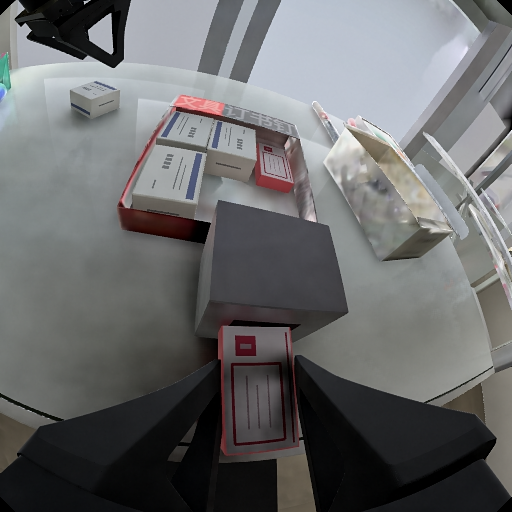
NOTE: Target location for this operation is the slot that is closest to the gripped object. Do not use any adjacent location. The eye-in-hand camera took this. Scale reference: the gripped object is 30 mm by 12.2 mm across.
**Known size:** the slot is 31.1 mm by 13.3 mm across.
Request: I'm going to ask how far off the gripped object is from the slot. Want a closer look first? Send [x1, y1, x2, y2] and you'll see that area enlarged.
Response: [150, 310, 350, 510]
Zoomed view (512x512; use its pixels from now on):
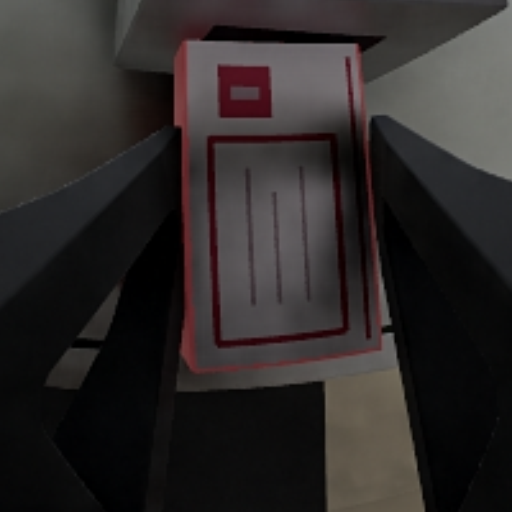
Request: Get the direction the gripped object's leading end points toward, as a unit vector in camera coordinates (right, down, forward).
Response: [-0.05, -0.86, 0.51]
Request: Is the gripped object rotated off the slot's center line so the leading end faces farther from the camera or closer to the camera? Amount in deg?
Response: 2.4° closer
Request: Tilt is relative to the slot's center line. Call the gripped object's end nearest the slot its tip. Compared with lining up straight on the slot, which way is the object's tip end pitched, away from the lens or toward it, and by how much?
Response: Toward the lens, 2.4°
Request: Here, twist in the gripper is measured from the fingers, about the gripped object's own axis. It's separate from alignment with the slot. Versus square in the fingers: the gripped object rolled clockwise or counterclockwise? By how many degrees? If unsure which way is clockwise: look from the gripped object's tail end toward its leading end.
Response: 18.3° clockwise
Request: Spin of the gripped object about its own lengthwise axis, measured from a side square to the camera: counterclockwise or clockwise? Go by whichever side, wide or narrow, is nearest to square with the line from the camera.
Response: clockwise
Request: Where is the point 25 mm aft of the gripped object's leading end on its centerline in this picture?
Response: (272, 195)
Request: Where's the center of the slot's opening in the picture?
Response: (292, 43)
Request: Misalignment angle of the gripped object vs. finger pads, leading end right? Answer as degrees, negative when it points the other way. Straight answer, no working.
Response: 0.0
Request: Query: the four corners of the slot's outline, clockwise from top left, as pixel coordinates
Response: (215, 24), (388, 36), (355, 56), (196, 46)
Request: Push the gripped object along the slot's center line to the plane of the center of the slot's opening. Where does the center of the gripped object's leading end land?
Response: (264, 42)
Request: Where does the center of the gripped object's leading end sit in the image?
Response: (265, 51)
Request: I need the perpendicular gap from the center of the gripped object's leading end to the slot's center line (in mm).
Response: 4.8
